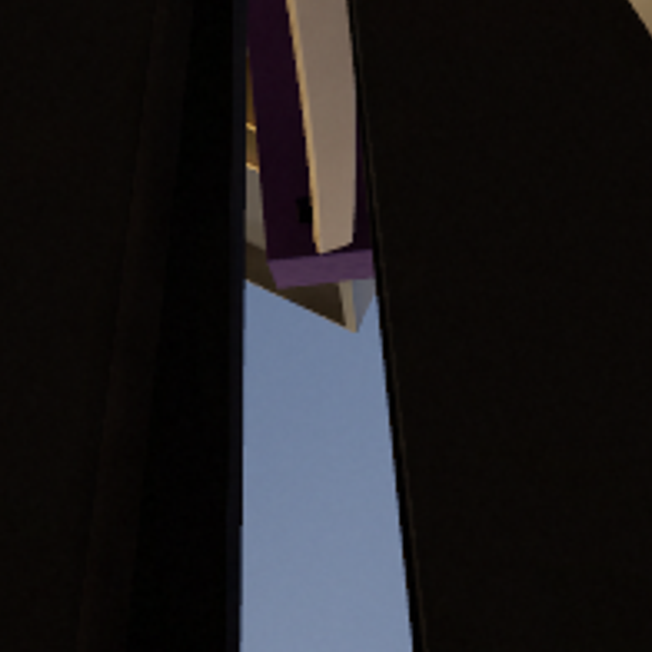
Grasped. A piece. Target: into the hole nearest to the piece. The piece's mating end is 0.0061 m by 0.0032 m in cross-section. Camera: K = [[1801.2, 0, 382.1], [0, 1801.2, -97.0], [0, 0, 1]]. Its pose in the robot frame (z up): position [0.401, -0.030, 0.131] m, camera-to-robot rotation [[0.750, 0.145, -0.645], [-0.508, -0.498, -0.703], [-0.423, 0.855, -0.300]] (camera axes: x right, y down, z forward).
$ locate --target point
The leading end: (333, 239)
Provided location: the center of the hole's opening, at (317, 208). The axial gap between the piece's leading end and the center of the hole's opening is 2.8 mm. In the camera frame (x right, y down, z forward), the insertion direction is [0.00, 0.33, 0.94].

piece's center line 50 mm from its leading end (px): (327, 179)
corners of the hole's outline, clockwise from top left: (294, 198), (338, 193), (340, 219), (297, 223)
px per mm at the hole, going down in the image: 6.0
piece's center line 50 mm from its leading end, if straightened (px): (325, 183)
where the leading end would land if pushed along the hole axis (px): (333, 241)

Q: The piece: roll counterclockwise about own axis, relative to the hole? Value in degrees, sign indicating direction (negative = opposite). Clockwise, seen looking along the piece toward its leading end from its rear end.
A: 13.1

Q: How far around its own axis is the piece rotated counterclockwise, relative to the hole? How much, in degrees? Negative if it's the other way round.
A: 13.1

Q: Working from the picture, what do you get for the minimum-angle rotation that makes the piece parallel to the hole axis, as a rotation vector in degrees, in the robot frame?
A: [1, 0, 0]

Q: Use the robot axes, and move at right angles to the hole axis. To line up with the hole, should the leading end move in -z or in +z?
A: -z

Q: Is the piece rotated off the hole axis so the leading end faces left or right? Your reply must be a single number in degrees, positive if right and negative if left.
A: -0.3

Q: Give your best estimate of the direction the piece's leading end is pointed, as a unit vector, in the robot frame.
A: [-0.56, -0.83, 0.01]

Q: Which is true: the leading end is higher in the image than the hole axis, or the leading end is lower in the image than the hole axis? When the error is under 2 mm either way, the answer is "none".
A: lower

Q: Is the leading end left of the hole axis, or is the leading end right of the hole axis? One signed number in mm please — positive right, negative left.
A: 2.7

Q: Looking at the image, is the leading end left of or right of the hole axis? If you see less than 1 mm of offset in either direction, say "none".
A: right

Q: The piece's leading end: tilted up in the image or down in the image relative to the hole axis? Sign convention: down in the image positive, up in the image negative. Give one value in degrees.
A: 0.7
